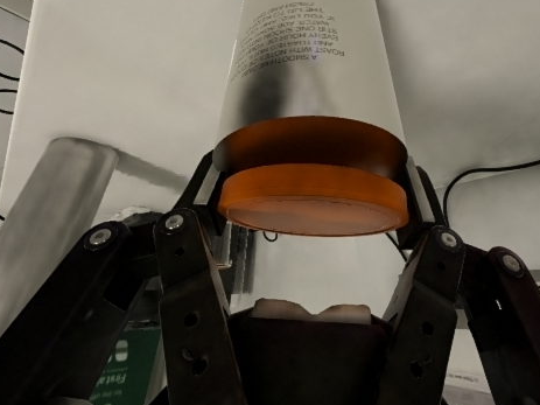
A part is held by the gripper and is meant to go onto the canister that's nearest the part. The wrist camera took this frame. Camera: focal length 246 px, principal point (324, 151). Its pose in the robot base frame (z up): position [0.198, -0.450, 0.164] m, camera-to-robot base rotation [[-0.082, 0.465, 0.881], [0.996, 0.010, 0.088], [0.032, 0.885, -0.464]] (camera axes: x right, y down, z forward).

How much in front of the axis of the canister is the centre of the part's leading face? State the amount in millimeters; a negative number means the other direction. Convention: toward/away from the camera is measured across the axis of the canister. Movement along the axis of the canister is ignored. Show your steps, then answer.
Leading end at (314, 200), canister at (312, 170)
Gap along the axis ≈ 7.0 mm
Pushed straight on, it lands at (314, 184)
Its miss has a component of 14.2 px away from the viewer
Scale that way ≈ 0.88 px/mm
Offset = 14.2 / 0.88 = 16.1 mm
Final answer: -16.1
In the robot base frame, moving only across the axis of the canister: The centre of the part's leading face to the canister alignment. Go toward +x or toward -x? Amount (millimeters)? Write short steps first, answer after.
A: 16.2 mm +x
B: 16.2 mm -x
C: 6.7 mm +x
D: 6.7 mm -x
Move to the right ≈ -1.0 mm, along [-0.05, 1.00, 0.00]
Move away from the viewer ≈ -16.2 mm, along [1.00, 0.05, 0.00]
x: -1.0 × -0.05 + -16.2 × 1.0 = -16.2 mm
Final answer: B
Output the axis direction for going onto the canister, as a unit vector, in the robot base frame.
[0.00, 0.00, -1.00]
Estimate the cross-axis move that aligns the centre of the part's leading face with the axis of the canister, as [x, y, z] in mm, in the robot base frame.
[-16.1, -1.8, 0.0]
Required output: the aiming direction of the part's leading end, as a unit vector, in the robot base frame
[-0.01, 0.07, -1.00]
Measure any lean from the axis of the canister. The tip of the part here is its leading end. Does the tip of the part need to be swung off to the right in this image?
No.
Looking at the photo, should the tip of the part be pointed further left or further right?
It should be pointed further left.
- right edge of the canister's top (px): (403, 169)
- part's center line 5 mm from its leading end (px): (314, 211)
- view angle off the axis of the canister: 67°
